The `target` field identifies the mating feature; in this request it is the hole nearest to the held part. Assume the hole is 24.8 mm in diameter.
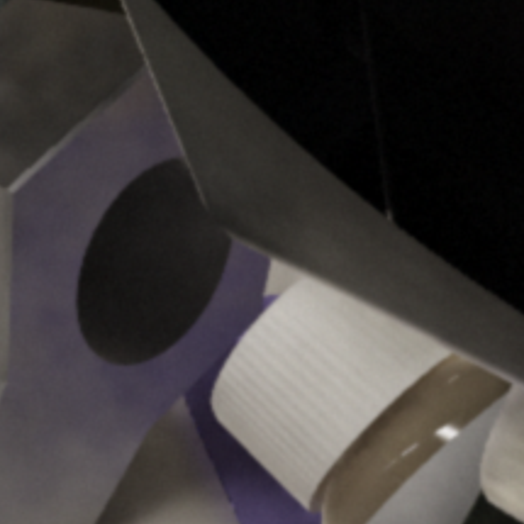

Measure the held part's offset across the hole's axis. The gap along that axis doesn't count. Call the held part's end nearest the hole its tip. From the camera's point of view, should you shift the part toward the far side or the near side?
The far side

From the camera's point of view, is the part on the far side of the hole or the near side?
The near side

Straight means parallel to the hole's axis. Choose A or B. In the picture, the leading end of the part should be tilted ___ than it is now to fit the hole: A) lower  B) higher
A

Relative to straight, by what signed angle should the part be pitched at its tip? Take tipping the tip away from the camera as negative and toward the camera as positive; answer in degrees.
-9°

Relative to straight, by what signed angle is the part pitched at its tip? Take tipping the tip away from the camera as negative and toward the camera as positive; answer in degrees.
+9°

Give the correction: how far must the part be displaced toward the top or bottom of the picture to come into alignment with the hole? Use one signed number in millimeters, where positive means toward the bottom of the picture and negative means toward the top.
-0.9 mm

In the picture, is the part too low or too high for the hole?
It's too low in the picture.

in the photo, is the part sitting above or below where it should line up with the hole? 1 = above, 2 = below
2
